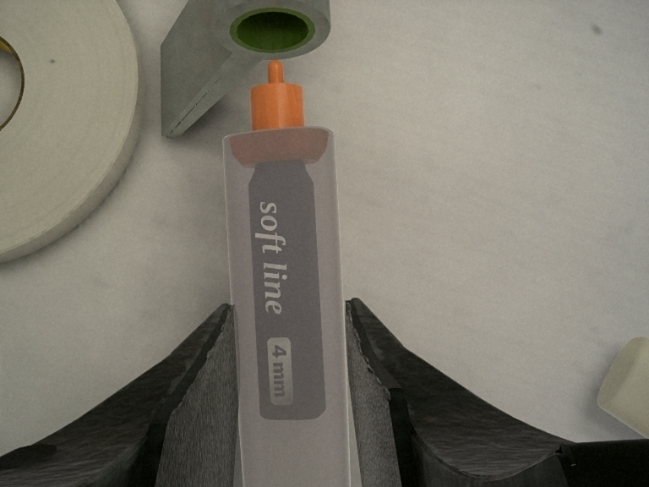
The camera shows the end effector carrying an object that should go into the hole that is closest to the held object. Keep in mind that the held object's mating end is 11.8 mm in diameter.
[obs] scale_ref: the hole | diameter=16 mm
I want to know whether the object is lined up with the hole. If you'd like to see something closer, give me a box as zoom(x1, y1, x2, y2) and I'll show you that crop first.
zoom(130, 0, 410, 280)
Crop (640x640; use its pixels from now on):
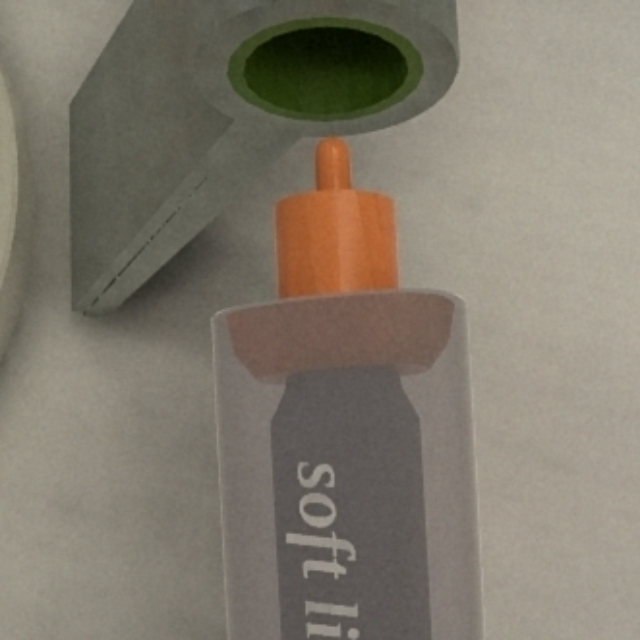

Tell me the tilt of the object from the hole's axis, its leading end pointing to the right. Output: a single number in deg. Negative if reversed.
0

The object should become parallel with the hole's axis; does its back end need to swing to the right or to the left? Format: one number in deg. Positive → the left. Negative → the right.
0

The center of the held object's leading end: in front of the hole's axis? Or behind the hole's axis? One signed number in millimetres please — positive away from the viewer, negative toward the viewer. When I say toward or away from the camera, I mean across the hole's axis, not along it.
0.4

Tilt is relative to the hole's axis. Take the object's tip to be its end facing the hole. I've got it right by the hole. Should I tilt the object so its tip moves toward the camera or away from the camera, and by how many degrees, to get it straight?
Tip away from the camera, 10°

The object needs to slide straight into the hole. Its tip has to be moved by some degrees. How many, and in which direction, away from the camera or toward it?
10 degrees, away from the camera.

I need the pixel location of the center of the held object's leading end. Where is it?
(331, 137)

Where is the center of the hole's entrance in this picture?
(326, 72)

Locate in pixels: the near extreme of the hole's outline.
(323, 26)

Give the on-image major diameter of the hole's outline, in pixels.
163

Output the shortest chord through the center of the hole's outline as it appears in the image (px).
87

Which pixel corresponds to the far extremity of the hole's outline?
(328, 114)

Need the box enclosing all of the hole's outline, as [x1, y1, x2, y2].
[243, 26, 407, 113]

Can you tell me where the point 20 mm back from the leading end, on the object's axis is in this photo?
(342, 341)

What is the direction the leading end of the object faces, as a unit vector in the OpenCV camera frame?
[-0.05, -1.00, 0.03]

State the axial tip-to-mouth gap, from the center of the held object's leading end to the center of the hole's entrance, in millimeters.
6.8

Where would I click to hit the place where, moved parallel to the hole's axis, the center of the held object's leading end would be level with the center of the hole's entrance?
(328, 74)
